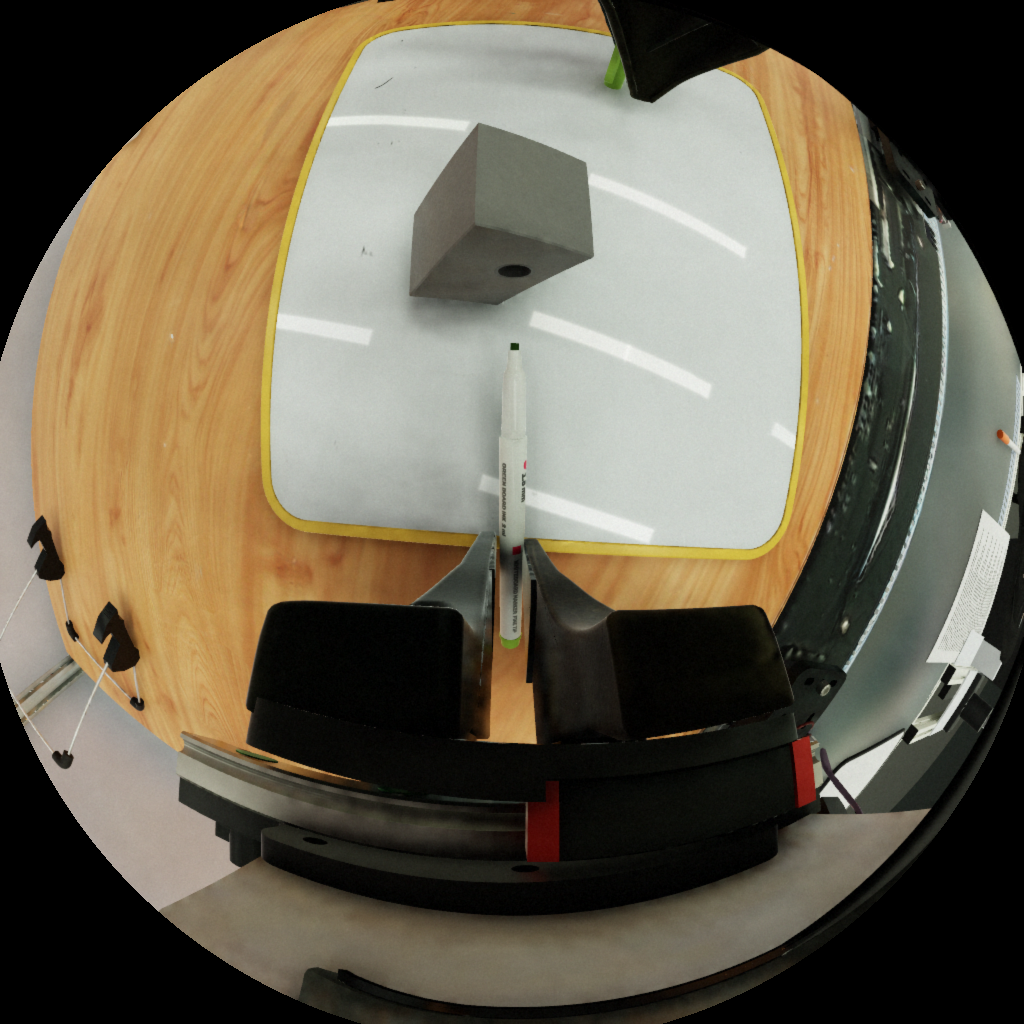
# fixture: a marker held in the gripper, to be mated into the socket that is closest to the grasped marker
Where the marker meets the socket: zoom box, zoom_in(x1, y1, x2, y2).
zoom_in(400, 220, 600, 420)
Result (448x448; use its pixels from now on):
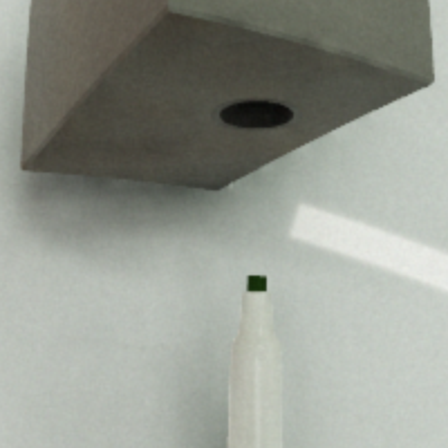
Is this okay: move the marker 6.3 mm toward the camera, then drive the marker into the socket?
Not yet. Tilt the marker's rear end 10.8° toward the camera, pivoting on its leading end. Then make that move, and push it straight in.
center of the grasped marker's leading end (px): (257, 275)
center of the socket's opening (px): (256, 115)
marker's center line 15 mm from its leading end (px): (255, 373)
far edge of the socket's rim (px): (256, 128)
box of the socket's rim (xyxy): [219, 101, 293, 128]
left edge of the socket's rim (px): (219, 115)
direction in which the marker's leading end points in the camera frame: [0.01, -0.91, -0.43]
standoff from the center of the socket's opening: 24.0 mm
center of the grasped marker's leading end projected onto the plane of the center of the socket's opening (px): (256, 130)
